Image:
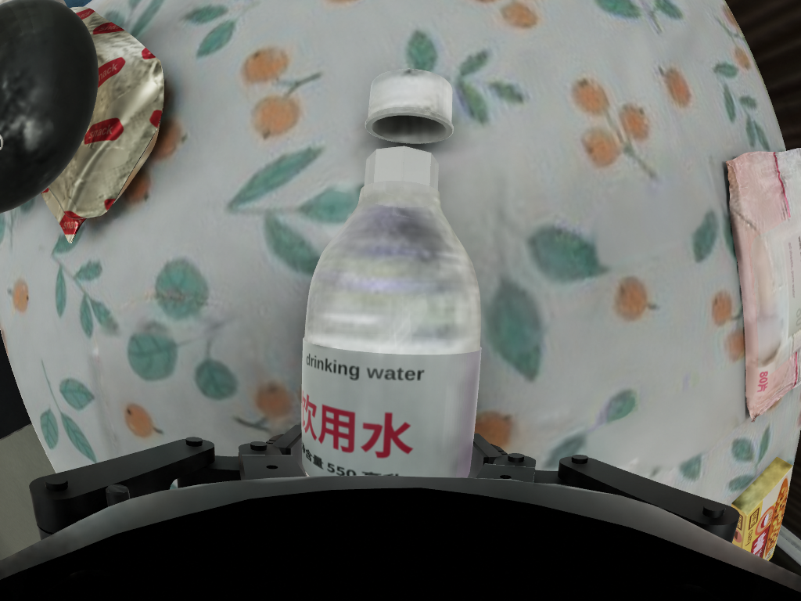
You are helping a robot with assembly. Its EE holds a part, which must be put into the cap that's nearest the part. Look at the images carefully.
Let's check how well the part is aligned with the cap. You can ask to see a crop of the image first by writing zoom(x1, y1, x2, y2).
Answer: zoom(240, 40, 590, 390)
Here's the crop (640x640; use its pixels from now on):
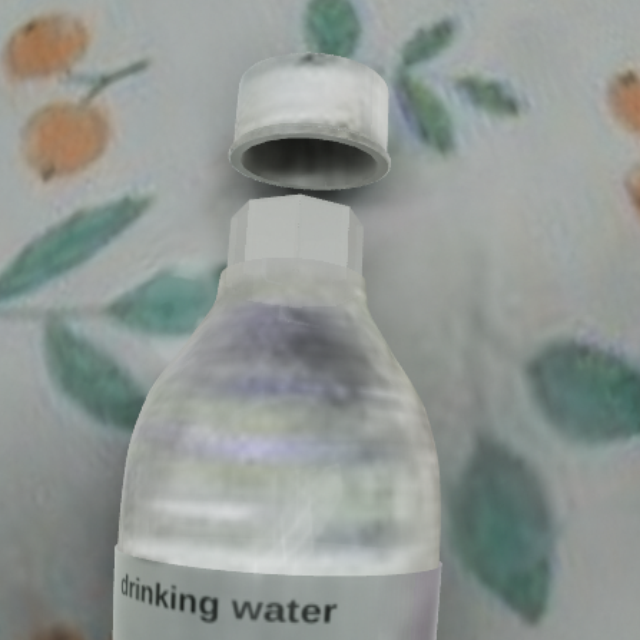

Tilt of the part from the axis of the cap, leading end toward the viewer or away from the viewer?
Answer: away

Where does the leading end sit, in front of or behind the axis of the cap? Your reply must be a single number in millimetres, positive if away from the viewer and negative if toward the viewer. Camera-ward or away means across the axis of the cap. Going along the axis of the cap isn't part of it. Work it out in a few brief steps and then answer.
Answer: Leading end at (297, 221), cap at (309, 164)
Gap along the axis ≈ 11.8 mm
Pushed straight in, it lands at (301, 165)
Its miss has a component of 1.5 px away from the viewer
Scale that way ≈ 1.78 px/mm
Offset = 1.5 / 1.78 = 0.8 mm
So: 0.8

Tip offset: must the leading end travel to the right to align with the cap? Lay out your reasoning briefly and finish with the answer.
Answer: Leading end at (297, 221), cap at (309, 164)
Gap along the axis ≈ 11.8 mm
Pushed straight in, it lands at (301, 165)
Its miss has a component of 8.1 px to the left
Scale that way ≈ 5.12 px/mm
Offset = 8.1 / 5.12 = 1.6 mm
So: yes

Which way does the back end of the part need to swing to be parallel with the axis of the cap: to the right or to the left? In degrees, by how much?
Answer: 0°
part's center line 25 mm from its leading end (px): (290, 345)
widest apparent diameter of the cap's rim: 136 px
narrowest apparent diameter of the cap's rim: 48 px
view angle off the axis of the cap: 69°
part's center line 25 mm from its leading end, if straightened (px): (289, 347)
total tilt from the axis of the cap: 6°
